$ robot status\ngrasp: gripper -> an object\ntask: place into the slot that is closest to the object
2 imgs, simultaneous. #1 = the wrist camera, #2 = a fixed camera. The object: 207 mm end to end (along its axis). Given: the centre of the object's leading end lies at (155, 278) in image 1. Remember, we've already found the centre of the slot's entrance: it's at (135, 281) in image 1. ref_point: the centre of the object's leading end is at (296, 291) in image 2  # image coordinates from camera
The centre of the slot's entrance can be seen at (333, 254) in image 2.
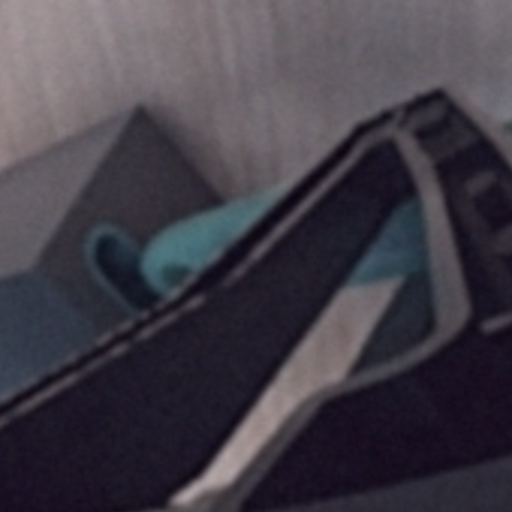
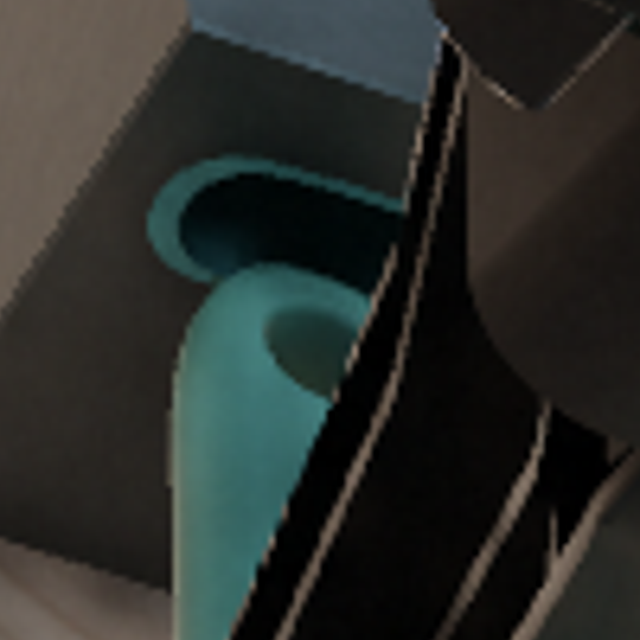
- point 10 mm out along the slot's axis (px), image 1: (181, 268)
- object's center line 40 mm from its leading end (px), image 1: (374, 221)
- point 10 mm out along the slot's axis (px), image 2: (346, 381)
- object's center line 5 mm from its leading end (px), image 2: (302, 352)
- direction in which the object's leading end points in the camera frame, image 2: [0.02, -0.69, 0.73]
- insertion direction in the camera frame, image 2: [0.02, -0.71, 0.70]
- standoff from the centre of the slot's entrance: 2.0 mm
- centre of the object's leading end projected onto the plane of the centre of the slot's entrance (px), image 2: (293, 266)
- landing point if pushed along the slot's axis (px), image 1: (146, 280)

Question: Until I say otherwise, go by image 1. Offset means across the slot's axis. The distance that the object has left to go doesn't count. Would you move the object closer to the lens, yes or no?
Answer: Yes

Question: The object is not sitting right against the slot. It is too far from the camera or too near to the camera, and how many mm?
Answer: Too far from the camera, by 2.2 mm.
